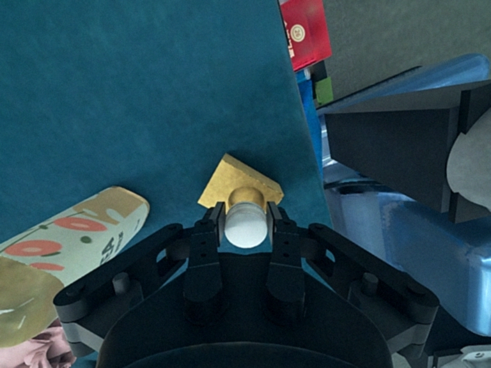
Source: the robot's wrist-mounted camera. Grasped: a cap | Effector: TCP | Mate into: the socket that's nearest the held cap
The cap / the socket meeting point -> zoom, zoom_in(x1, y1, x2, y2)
zoom_in(210, 150, 310, 250)
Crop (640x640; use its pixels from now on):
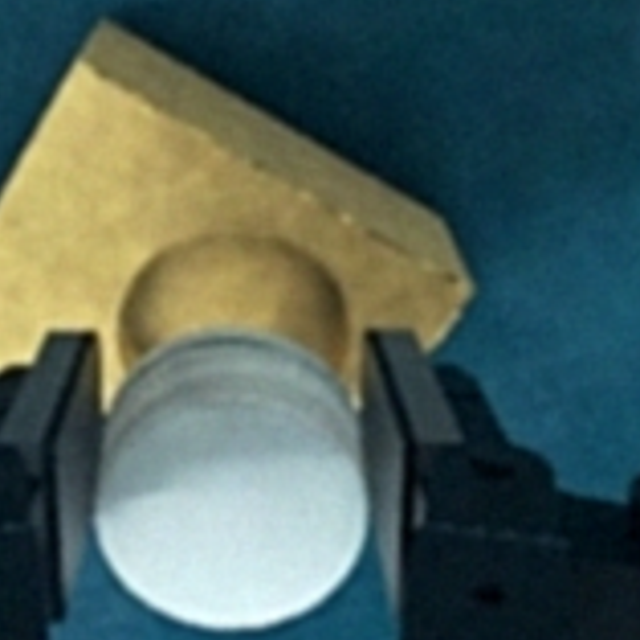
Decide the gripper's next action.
It's lined up and straight, so push it straight in.
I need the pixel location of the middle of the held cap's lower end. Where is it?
(231, 443)
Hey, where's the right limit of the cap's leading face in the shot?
(361, 444)
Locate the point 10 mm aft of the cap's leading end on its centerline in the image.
(231, 482)
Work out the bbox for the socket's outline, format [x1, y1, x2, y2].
[116, 226, 349, 436]
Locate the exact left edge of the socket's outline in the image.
(115, 333)
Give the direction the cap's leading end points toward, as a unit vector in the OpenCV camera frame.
[0.00, -0.36, 0.93]
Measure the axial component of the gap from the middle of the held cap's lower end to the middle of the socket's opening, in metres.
0.0353
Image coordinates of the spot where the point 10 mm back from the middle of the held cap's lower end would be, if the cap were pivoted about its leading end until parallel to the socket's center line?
(231, 482)
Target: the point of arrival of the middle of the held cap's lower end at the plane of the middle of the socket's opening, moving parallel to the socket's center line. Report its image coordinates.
(233, 332)
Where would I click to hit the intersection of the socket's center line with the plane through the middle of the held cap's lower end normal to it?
(231, 446)
